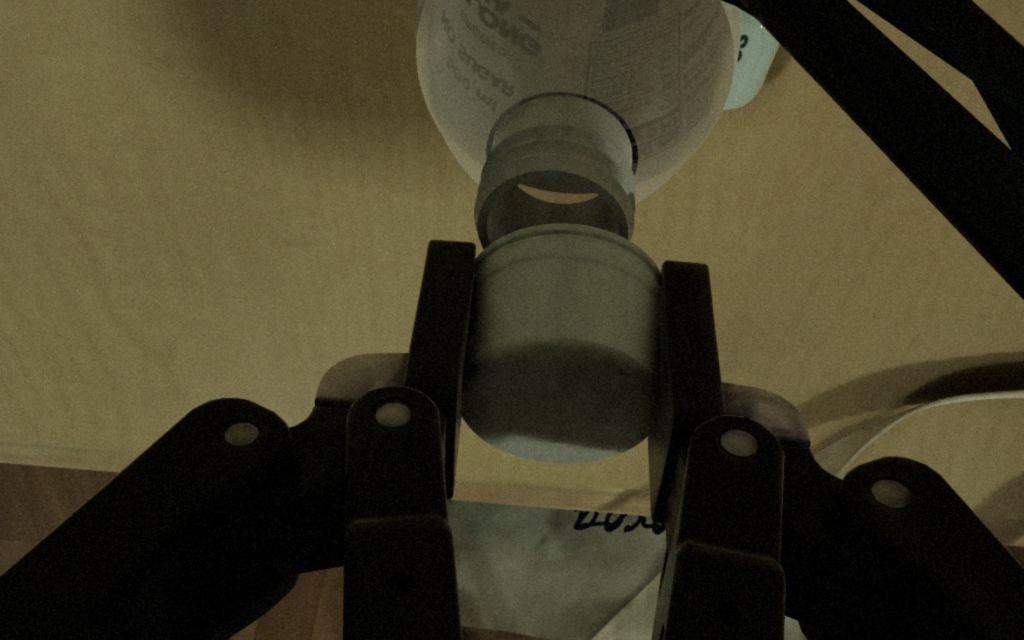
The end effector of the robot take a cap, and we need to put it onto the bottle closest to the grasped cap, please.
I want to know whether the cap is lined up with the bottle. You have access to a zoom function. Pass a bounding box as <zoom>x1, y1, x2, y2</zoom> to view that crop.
<zoom>430, 60, 810, 440</zoom>
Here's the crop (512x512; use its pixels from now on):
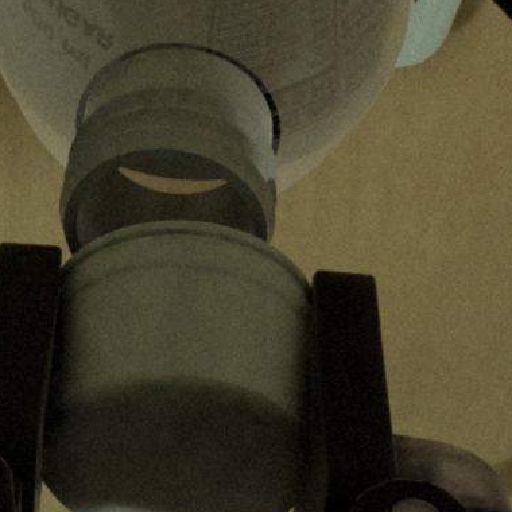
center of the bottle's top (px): (164, 231)
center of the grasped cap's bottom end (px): (181, 313)
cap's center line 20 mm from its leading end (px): (174, 447)
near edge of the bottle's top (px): (173, 148)
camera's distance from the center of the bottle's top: 19.1 cm
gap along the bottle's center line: 0.0094 m
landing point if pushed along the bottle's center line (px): (187, 262)
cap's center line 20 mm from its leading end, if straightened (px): (169, 435)
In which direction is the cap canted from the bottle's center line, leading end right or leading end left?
left
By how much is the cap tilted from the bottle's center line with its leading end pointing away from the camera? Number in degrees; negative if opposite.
-6
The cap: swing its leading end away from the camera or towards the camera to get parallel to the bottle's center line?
away
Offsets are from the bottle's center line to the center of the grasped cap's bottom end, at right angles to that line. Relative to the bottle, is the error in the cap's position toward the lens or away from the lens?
Away from the lens
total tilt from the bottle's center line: 6 degrees
